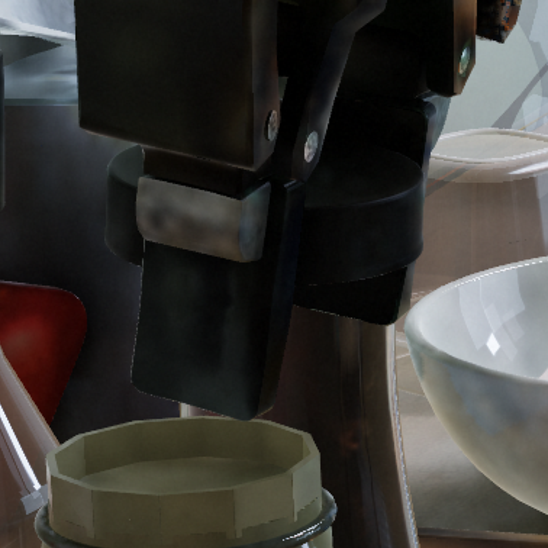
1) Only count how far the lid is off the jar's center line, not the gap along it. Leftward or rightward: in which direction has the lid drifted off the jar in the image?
Rightward
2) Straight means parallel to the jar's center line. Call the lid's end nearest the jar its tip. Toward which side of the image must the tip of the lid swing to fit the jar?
Right
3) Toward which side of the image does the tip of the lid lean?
Left
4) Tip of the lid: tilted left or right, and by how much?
Left by 4°
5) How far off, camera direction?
1.6 mm too close to the camera.
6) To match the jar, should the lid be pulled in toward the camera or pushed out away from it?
Pushed out
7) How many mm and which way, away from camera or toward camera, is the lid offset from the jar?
1.6 mm toward the camera.
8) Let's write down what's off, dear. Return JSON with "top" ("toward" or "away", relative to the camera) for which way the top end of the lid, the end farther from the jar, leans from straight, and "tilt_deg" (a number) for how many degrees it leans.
{"top": "toward", "tilt_deg": 2}
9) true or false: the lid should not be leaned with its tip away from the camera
true
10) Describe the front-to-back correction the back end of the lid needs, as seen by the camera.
Leaning away from the camera
